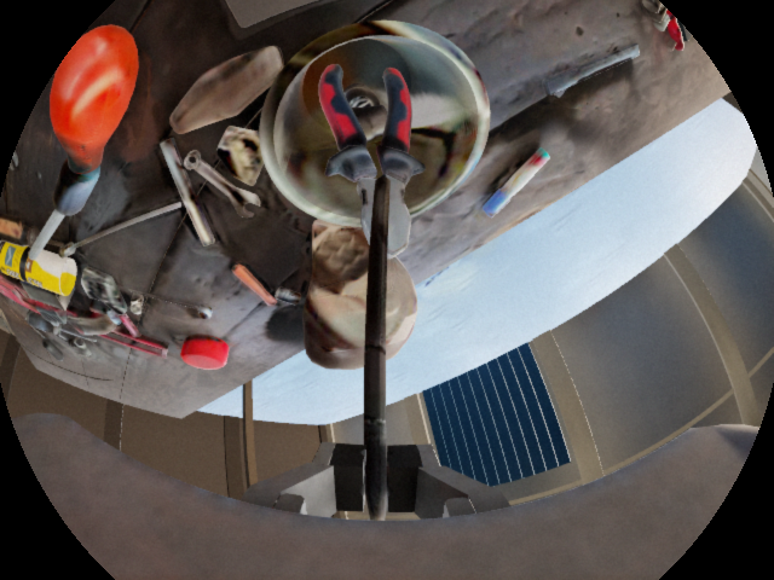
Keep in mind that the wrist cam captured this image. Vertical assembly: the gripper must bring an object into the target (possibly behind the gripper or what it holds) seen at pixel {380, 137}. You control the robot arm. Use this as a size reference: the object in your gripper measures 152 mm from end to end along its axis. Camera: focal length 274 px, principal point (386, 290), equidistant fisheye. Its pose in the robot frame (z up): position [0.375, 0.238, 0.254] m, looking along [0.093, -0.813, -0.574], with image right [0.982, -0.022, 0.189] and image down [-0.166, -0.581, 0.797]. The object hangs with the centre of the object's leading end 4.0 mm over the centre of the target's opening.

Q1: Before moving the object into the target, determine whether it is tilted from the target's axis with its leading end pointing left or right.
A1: right
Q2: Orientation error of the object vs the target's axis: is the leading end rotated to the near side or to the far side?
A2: near side
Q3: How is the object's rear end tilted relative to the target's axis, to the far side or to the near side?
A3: far side
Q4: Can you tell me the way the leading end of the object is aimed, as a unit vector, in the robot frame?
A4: [0.20, 0.21, -0.96]
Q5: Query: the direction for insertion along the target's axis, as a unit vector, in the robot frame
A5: [0.00, 0.00, -1.00]
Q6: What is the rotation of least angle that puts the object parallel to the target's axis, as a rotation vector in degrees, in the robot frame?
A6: [-12, 12, 0]
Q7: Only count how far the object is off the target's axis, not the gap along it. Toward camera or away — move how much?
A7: 21.8 mm toward the camera.
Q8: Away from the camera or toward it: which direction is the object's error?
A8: Away from the camera.
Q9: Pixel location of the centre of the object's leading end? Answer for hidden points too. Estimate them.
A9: (382, 182)
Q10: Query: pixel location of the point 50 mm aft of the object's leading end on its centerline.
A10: (380, 272)
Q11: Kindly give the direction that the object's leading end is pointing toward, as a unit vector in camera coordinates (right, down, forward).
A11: [0.01, -0.92, 0.40]
